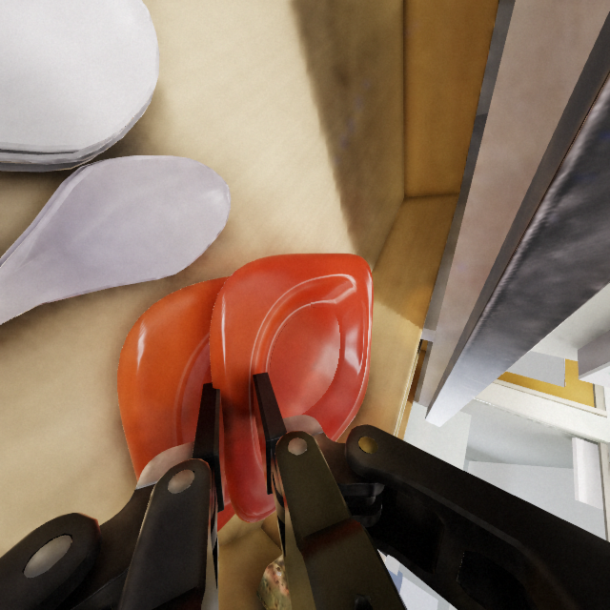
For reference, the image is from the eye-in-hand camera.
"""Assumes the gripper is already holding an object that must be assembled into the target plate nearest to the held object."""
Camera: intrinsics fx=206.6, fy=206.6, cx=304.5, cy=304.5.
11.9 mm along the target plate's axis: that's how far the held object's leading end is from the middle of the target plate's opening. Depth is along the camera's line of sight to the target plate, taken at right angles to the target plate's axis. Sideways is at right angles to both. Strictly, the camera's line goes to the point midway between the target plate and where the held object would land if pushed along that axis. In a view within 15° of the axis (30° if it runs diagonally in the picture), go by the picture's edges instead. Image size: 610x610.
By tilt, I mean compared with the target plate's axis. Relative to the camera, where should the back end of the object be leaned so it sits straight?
Away from the camera
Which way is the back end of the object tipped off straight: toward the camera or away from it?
The back end is tipped toward the camera.
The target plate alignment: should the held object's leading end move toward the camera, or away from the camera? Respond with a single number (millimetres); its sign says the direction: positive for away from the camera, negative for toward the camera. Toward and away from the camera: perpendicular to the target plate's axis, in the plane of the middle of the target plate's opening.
-7.3
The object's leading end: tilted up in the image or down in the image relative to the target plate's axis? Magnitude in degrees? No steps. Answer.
Down, 0.2°
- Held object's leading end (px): (310, 359)
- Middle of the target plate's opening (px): (277, 385)
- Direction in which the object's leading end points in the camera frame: [-0.76, -0.13, 0.64]
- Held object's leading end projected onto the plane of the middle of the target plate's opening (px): (297, 354)
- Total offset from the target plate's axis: 26.3 mm
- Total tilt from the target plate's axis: 7.7°
